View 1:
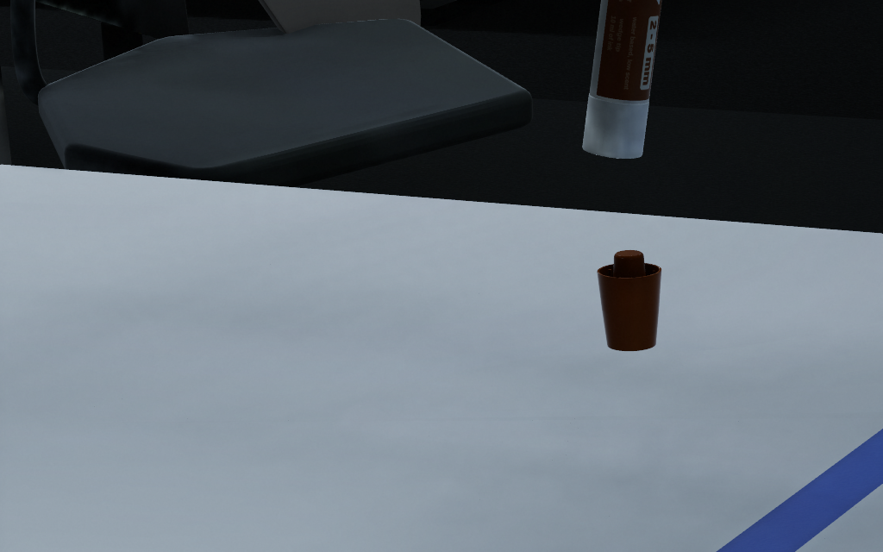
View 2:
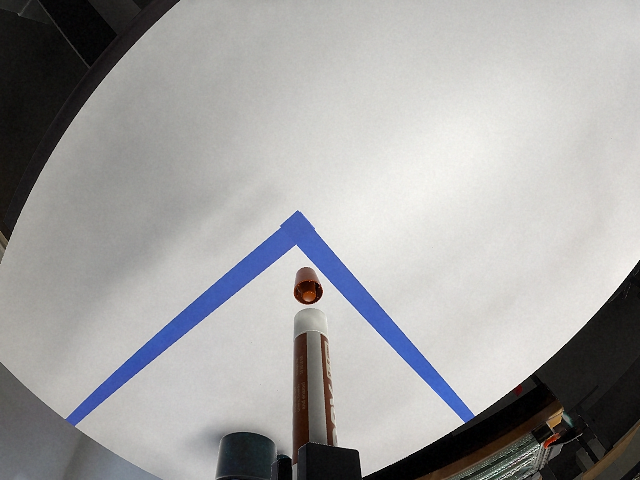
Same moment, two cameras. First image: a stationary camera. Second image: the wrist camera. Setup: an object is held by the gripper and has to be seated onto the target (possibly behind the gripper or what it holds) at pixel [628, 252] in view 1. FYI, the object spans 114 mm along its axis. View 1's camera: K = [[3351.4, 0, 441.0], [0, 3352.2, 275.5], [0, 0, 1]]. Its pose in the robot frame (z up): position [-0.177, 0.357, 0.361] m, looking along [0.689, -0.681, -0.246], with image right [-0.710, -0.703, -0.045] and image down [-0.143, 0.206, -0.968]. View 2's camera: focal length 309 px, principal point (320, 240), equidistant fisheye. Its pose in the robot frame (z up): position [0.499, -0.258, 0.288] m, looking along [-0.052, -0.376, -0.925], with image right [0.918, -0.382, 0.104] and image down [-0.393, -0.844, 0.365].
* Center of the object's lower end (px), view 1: (612, 151)
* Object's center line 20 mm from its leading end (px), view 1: (620, 85)
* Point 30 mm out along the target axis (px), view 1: (625, 153)
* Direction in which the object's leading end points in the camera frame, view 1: [-0.11, 0.96, 0.24]
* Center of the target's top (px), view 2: (308, 296)
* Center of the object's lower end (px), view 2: (310, 319)
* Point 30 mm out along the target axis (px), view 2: (312, 325)
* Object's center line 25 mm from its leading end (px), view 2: (311, 355)
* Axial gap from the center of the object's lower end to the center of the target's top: 31.4 mm
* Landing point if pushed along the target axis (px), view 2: (306, 290)
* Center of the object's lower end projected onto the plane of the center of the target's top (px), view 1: (615, 256)

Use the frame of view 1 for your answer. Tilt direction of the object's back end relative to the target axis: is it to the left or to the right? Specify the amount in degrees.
9° right

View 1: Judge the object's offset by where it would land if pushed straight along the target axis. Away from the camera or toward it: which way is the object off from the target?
toward

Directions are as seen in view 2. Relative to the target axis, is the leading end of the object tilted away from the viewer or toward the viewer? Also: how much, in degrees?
8° toward

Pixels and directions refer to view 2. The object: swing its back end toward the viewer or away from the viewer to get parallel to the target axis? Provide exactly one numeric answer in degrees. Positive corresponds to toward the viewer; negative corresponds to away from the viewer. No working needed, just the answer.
8

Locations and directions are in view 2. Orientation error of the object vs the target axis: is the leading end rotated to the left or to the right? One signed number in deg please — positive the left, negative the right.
-4

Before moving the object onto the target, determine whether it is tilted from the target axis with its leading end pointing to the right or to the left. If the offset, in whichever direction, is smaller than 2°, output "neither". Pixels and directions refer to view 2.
Right
